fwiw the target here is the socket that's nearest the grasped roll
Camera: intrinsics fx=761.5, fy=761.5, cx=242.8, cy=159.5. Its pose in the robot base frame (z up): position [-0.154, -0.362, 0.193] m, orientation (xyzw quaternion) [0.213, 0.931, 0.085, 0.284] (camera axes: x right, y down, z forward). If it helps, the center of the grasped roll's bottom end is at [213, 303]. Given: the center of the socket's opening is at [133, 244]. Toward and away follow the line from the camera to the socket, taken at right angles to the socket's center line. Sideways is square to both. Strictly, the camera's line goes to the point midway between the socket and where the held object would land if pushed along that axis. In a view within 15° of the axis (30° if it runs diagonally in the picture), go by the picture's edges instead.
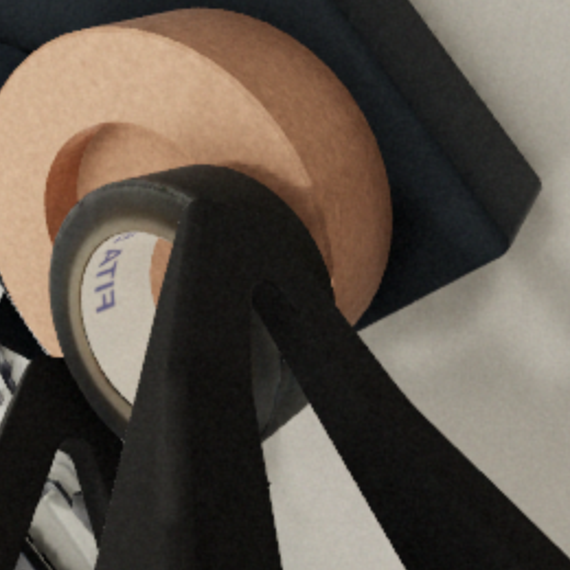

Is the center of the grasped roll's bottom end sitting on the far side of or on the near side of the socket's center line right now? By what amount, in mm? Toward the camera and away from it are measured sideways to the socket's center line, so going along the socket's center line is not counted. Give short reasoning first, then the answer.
Leading end at [213, 303], socket at [133, 244]
Gap along the axis ≈ 10.6 mm
Pushed straight in, it lands at [242, 279]
Its miss has a component of 69.8 px to the near side
Scale that way ≈ 3.72 px/mm
Offset = 69.8 / 3.72 = 18.8 mm
So: Near side, 18.8 mm

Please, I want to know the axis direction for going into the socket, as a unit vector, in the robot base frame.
[0.00, 0.00, -1.00]

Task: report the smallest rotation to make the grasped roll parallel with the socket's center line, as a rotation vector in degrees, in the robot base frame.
[-8, -2, 0]

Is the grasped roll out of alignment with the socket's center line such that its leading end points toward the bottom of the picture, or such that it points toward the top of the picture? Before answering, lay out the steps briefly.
Leading end at [213, 303]
10 mm back along its center line: [179, 322]
If it were straight, that would be at [183, 329]
The difference has a component of 7.8 px toward the top of the picture
At about 5.87 px/mm, that's 7.8 / 5.87 = 1.3 mm
Its rear end leans asin(1.3 / 10) = 7° that way, so its leading end points toward the bottom of the picture
So: Down
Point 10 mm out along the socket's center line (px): [102, 263]
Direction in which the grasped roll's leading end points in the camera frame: [0.57, -0.17, 0.81]
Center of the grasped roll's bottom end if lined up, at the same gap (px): [100, 264]
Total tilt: 8°
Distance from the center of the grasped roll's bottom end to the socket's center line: 26.3 mm
